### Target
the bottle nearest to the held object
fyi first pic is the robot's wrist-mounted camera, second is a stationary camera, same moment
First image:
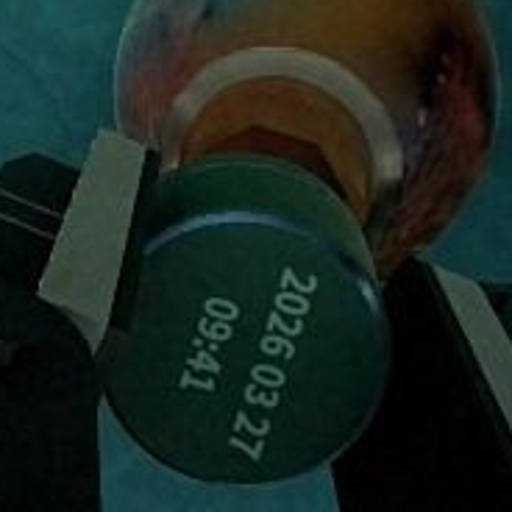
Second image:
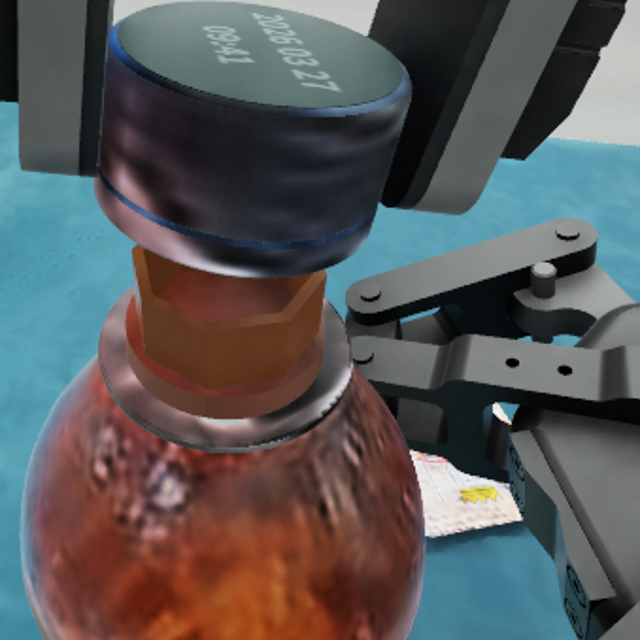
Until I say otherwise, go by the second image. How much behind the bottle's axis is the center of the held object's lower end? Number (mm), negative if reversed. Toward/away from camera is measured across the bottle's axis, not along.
-3.8
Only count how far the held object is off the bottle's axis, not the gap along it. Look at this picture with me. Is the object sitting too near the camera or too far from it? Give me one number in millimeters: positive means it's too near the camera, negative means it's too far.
+3.8 mm
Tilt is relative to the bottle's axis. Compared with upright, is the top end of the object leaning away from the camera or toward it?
away
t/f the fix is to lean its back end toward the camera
true
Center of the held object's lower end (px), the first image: (238, 278)
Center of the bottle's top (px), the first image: (265, 206)
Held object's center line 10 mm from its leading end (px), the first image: (239, 324)
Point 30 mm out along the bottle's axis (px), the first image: (230, 331)
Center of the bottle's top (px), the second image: (225, 260)
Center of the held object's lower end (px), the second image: (232, 192)
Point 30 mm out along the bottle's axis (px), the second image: (236, 11)
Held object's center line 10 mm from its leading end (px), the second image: (248, 103)
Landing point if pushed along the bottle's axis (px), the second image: (228, 281)
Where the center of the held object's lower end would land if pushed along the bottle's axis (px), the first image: (252, 232)
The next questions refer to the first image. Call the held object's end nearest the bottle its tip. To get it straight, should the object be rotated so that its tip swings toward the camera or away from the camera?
Toward the camera
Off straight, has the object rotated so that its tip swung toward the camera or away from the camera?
Away from the camera
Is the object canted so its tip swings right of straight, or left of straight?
Left
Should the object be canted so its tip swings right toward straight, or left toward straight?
Right
